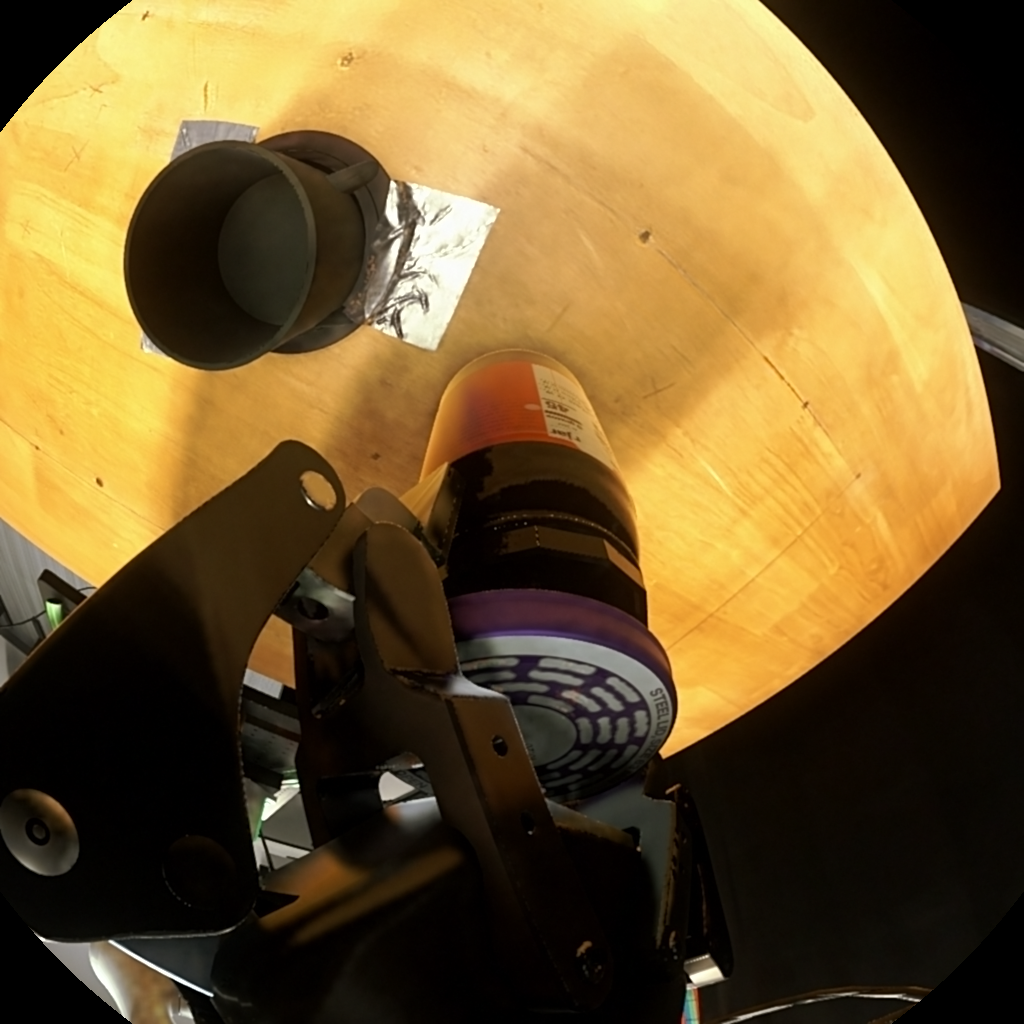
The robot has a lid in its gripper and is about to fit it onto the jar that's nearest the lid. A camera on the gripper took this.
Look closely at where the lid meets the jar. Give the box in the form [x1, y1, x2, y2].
[240, 350, 750, 860]
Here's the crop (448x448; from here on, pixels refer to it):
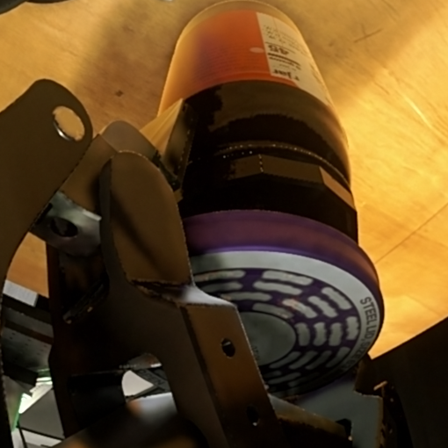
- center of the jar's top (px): (256, 252)
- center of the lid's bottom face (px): (242, 317)
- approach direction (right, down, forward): [-0.04, -0.60, 0.80]
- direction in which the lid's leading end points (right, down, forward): [-0.02, -0.46, 0.89]
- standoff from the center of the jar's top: 22.6 mm
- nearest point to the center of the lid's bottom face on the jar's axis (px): (262, 323)

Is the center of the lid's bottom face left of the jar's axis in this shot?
yes

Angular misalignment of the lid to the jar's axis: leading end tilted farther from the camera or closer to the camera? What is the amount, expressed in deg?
9.8° farther

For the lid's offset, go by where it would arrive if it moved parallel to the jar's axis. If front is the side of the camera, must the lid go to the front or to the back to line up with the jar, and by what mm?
To the back, 4.1 mm.
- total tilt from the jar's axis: 9.8°
